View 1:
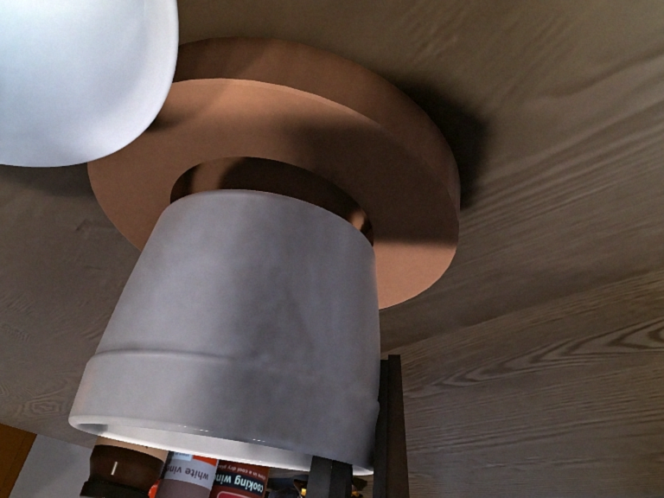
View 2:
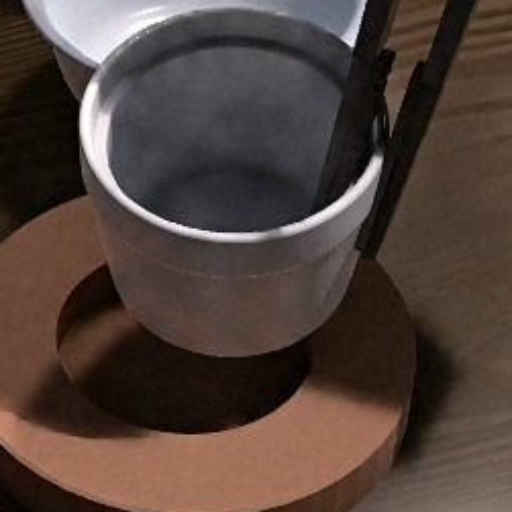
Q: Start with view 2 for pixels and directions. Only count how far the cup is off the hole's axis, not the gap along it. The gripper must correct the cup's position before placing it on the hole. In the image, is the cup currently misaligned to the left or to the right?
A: To the right

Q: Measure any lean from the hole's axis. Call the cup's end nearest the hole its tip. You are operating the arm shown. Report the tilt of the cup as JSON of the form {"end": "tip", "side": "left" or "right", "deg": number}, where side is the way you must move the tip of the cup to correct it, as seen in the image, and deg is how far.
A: {"end": "tip", "side": "left", "deg": 2}

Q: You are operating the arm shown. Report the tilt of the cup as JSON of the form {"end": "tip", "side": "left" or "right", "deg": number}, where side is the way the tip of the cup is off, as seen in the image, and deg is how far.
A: {"end": "tip", "side": "right", "deg": 2}

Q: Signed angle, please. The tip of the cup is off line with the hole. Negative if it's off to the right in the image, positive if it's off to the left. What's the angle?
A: -2°

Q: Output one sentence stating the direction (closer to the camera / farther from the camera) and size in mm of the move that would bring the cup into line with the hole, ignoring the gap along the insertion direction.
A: Move it 14.1 mm closer to the camera.

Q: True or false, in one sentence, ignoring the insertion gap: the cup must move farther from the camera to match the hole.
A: False, it must not move farther from the camera.

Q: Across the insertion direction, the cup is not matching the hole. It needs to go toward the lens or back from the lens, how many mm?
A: Toward the lens, 14.1 mm.

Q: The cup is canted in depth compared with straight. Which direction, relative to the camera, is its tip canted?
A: Away from the camera
